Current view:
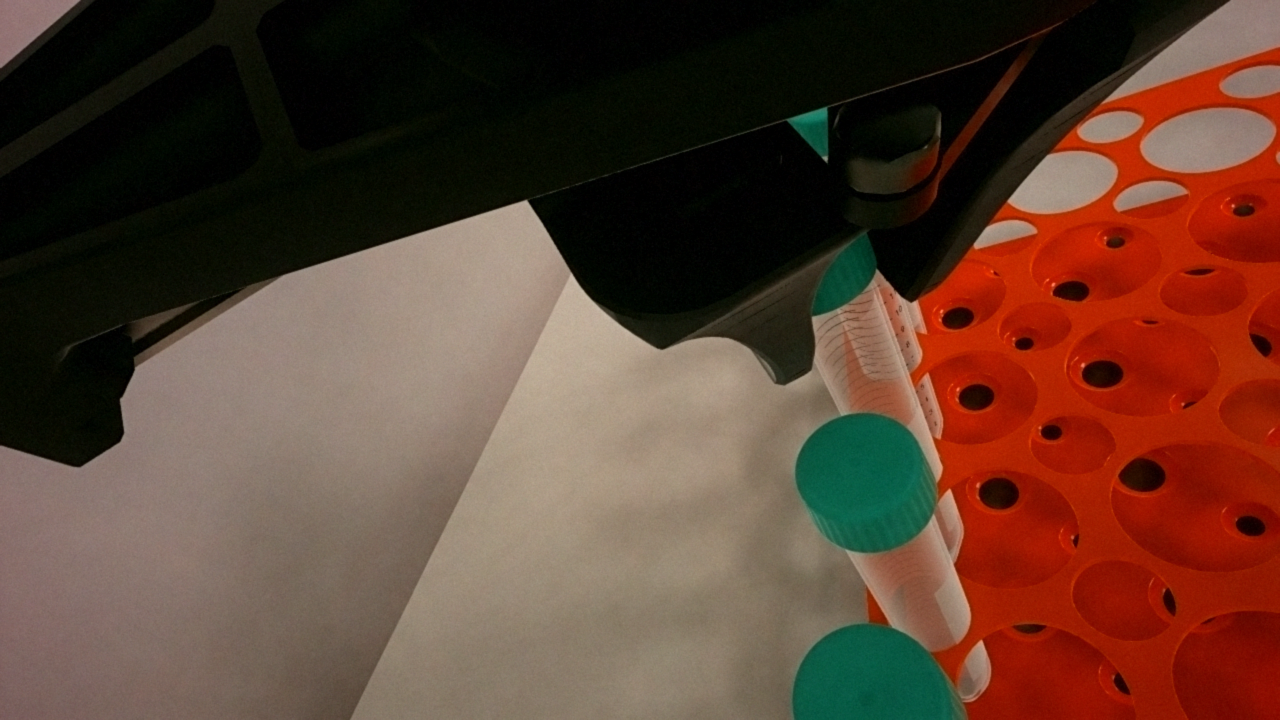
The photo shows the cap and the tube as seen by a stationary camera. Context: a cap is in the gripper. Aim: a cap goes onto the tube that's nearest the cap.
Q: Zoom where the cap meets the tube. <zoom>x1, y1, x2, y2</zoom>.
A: <zoom>690, 170, 950, 430</zoom>
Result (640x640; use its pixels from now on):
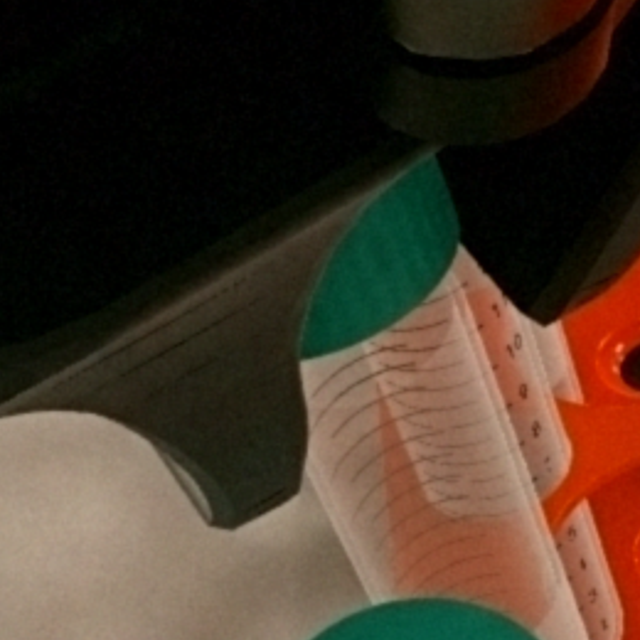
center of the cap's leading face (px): [311, 266]
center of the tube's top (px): [355, 326]
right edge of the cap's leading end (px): [454, 209]
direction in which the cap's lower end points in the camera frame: [0.42, 0.69, 0.59]
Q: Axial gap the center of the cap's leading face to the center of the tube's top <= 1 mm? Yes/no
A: no
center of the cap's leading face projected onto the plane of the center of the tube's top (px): [356, 369]
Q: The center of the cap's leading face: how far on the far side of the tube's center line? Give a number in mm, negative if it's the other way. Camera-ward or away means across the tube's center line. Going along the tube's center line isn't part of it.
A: -5
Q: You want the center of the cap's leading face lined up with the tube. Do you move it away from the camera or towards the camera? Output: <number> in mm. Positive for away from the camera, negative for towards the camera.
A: 5
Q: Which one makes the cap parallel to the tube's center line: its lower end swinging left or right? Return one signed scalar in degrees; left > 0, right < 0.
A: -2.6
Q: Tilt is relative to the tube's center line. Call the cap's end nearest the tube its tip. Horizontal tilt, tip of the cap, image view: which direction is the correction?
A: Right
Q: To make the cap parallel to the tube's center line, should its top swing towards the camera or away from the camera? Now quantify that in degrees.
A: 4.6° towards
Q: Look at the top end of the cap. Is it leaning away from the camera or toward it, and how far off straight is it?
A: Away from the camera, 4.6 degrees
